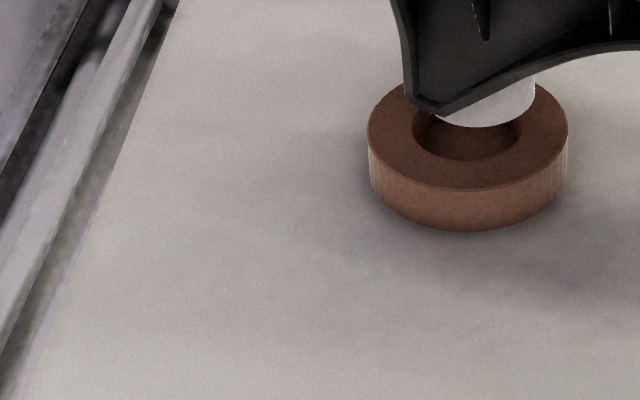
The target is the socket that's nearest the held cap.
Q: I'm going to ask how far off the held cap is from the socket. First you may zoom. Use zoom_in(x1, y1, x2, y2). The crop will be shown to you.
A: zoom_in(360, 0, 600, 240)
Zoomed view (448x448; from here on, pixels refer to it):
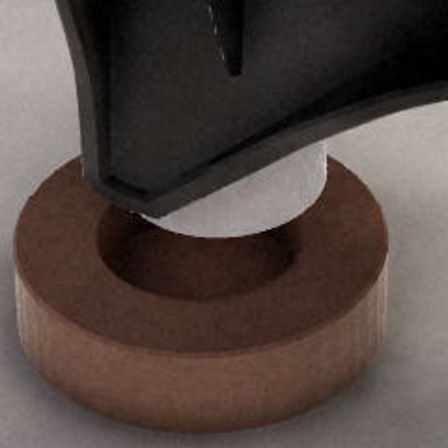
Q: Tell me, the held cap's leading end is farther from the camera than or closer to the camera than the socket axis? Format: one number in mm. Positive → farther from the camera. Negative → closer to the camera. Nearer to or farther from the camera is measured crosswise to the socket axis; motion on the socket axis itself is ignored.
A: 2.5
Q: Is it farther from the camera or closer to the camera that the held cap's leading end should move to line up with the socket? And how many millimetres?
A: closer, 2.5 mm
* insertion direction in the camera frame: [0.07, 0.76, 0.65]
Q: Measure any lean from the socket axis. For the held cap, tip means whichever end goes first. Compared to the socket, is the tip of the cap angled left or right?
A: Right.
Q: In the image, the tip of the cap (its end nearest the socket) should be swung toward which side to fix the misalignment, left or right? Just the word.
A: left
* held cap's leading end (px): (224, 177)
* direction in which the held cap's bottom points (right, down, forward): [0.11, 0.77, 0.63]
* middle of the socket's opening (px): (199, 234)
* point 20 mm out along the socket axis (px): (197, 126)
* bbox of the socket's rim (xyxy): [96, 171, 304, 300]
